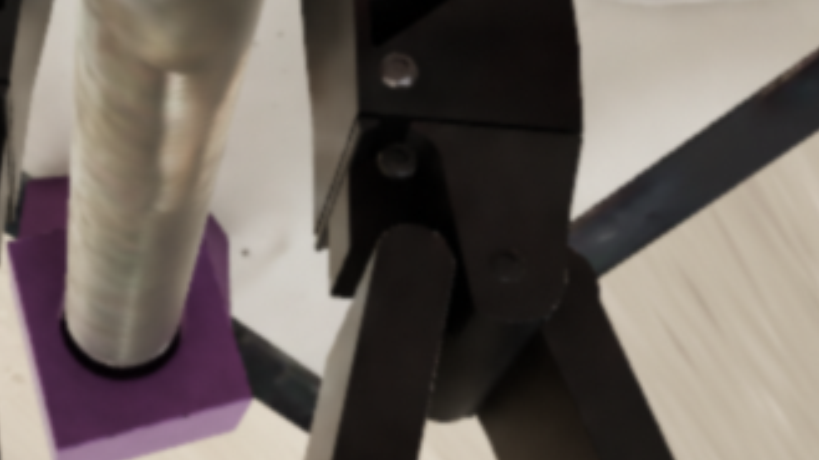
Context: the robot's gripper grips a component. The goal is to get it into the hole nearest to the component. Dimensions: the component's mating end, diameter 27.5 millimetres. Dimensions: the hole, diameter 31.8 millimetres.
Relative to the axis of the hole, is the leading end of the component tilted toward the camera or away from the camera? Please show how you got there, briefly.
Leading end at (123, 311)
50 mm back along its center line: (134, 235)
If it were straight, that would be at (134, 245)
The difference has a component of 9.7 px away from the camera
At about 4.57 px/mm, that's 9.7 / 4.57 = 2.1 mm
Its back end leans asin(2.1 / 50) = 2° that way, so its leading end points toward the camera
Answer: toward
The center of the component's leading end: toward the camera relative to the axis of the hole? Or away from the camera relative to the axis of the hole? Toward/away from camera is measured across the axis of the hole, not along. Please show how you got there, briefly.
Leading end at (123, 311), hole at (122, 316)
Gap along the axis ≈ 11.1 mm
Pushed straight in, it lands at (120, 323)
Its miss has a component of 7.4 px toward the camera
Scale that way ≈ 3.95 px/mm
Offset = 7.4 / 3.95 = 1.9 mm
Answer: toward
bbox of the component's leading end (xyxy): [65, 256, 180, 367]
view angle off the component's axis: 18°
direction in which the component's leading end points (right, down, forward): [-0.07, 0.49, 0.87]
